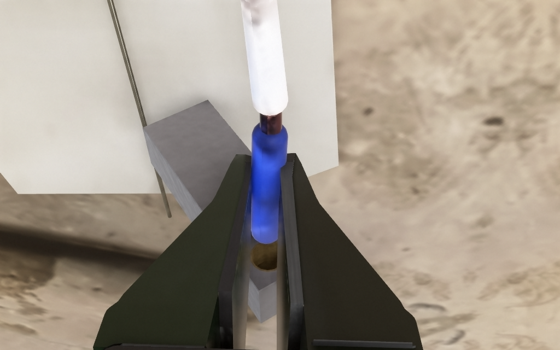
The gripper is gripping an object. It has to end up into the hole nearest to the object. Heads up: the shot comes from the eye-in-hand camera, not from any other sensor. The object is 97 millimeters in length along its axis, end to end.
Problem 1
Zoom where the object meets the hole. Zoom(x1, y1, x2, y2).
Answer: zoom(200, 160, 350, 310)
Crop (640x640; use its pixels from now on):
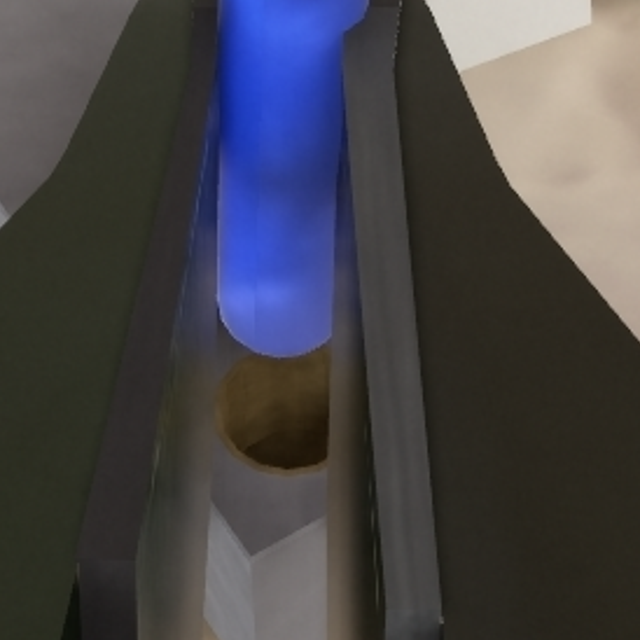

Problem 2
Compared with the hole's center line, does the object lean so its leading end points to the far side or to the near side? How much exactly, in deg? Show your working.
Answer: Leading end at [282, 317]
30 mm back along its center line: [275, 78]
If it were straight, that would be at [272, 66]
The difference has a component of 11.9 px to the near side
At about 11.15 px/mm, that's 11.9 / 11.15 = 1.1 mm
Its back end leans asin(1.1 / 30) = 2° that way, so its leading end points to the far side
Final answer: Far side, 2 degrees

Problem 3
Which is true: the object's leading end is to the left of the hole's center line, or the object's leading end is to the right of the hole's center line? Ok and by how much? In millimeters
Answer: Left, 0.5 mm

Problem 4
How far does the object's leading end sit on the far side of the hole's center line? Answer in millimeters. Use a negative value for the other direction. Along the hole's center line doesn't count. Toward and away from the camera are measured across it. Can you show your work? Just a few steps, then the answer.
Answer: Leading end at [282, 317], hole at [292, 407]
Gap along the axis ≈ 5.6 mm
Pushed straight in, it lands at [284, 358]
Its miss has a component of 48.7 px to the far side
Scale that way ≈ 10.73 px/mm
Offset = 48.7 / 10.73 = 4.5 mm
Final answer: 4.5

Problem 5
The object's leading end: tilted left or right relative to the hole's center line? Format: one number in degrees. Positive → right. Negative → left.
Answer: 0

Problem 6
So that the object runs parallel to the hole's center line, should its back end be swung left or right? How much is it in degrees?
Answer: 0 degrees
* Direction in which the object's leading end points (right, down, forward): [0.00, 0.62, 0.79]
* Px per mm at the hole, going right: 12.9
